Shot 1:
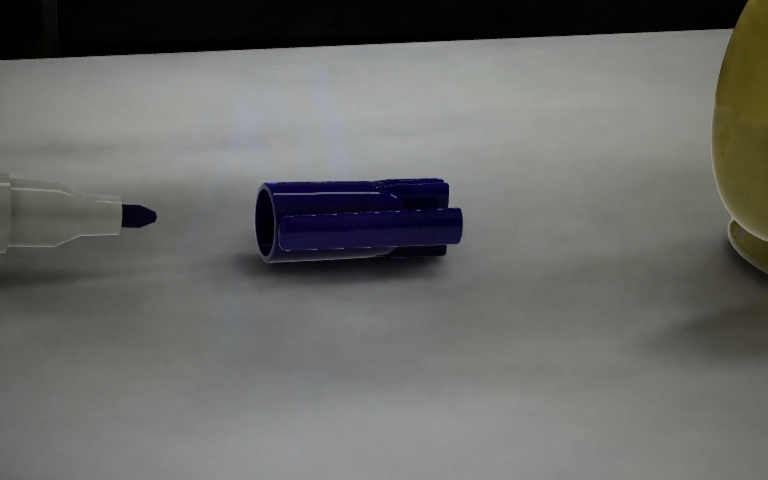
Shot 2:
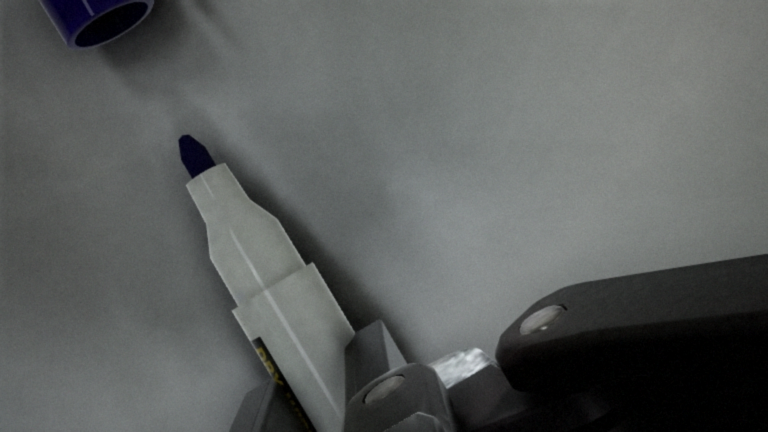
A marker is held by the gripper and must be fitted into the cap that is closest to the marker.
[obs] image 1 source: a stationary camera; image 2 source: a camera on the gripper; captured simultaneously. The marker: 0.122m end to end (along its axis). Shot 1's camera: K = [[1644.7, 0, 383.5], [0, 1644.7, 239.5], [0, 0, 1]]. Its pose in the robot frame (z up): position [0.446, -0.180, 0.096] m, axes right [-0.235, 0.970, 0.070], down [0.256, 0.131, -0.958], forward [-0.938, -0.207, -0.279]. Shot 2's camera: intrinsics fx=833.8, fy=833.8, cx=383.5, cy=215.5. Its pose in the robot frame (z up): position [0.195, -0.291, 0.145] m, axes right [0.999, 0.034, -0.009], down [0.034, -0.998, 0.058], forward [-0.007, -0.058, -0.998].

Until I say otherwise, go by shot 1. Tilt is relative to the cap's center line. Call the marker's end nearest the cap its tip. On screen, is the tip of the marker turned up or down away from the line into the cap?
down
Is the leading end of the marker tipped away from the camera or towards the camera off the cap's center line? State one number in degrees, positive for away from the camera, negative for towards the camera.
0
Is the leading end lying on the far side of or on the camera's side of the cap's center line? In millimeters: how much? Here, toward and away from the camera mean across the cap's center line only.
Camera's side, 1 mm
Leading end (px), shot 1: (157, 217)
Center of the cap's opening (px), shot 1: (264, 222)
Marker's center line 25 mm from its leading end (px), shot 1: (24, 212)
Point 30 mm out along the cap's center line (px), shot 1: (112, 227)
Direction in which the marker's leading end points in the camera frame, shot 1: [0.93, 0.03, 0.35]
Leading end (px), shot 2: (182, 135)
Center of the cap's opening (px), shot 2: (111, 24)
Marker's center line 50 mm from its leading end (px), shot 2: (341, 400)
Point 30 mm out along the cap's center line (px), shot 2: (210, 181)
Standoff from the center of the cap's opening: 21 mm
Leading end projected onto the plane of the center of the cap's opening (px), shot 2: (110, 20)
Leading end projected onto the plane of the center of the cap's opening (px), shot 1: (265, 213)
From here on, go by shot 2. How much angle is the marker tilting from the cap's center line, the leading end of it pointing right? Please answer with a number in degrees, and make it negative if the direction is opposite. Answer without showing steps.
1
